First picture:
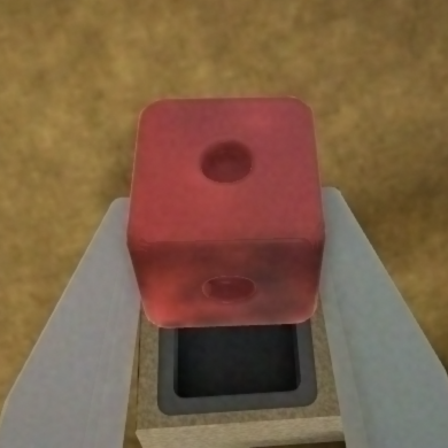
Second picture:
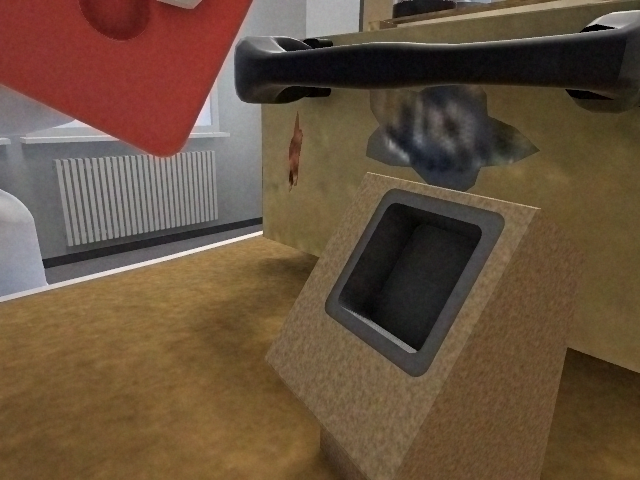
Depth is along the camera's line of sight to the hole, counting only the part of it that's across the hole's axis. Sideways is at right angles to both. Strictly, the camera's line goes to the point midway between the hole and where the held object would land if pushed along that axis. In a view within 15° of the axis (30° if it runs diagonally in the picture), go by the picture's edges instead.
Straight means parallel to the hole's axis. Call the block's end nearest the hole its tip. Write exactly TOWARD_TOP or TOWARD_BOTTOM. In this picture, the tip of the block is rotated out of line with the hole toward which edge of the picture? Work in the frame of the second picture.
TOWARD_TOP
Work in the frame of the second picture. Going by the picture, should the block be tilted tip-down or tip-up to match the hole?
tip-down
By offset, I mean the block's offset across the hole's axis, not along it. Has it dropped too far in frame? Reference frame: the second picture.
No
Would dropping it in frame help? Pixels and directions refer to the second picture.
Yes
